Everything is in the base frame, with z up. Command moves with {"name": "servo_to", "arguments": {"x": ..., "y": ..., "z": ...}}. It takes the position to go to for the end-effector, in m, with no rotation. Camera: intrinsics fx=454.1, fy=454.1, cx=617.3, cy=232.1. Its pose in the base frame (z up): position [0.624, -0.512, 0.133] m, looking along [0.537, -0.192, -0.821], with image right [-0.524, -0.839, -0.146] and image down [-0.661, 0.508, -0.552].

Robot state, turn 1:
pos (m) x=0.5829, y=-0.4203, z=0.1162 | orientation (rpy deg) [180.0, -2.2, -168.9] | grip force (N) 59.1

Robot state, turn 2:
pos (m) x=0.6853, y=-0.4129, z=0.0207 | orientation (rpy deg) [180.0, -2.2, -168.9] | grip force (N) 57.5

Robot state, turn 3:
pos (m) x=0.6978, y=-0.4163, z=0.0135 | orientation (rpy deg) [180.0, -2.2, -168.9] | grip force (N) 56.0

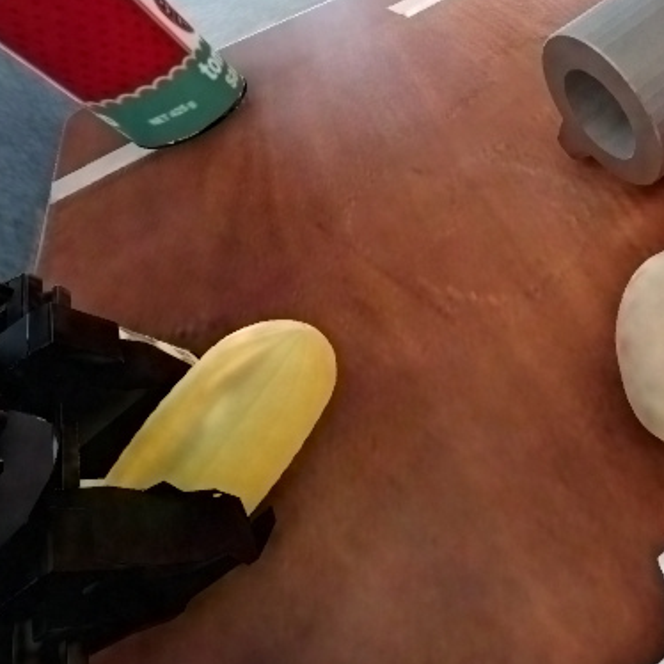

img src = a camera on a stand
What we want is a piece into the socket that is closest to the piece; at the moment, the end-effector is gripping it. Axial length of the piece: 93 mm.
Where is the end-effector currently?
x=0.6978, y=-0.4163, z=0.0135
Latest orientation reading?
[180.0, -2.2, -168.9]
